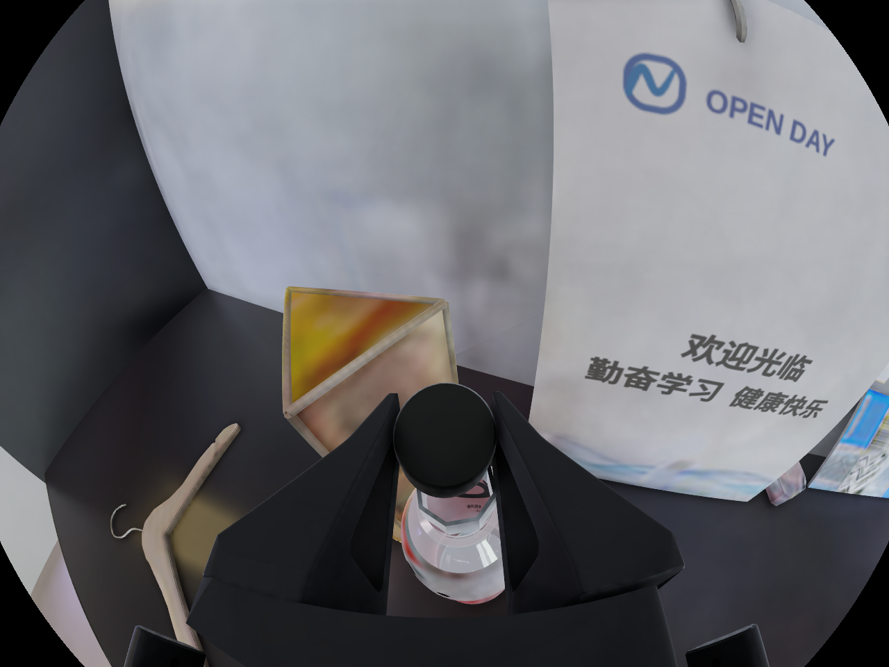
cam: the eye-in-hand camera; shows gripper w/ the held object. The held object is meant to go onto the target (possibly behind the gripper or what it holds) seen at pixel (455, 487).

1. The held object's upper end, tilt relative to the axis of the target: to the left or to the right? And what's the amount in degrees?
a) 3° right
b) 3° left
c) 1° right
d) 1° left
a

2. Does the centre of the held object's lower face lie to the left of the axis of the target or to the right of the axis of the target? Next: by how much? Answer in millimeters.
0.1 mm left

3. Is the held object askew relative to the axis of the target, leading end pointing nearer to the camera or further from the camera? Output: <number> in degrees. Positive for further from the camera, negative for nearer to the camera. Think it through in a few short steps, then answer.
Leading end at (445, 447)
10 mm back along its center line: (445, 439)
If it were straight, that would be at (441, 432)
The difference has a component of 7.1 px nearer to the camera
At about 2.9 px/mm, that's 7.1 / 2.9 = 2.4 mm
Its upper end leans asin(2.4 / 10) = 14° that way, so its leading end points further from the camera
Answer: +14

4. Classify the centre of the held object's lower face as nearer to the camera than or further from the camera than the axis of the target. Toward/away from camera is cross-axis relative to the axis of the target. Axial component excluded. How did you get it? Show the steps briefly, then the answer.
Leading end at (445, 447), target at (455, 487)
Gap along the axis ≈ 7.9 mm
Pushed straight on, it lands at (447, 458)
Its miss has a component of 30.5 px further from the camera
Scale that way ≈ 2.69 px/mm
Offset = 30.5 / 2.69 = 11.3 mm
Answer: Further
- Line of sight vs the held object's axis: 14°
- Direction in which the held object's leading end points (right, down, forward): [0.00, 0.55, 0.84]
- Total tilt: 15°
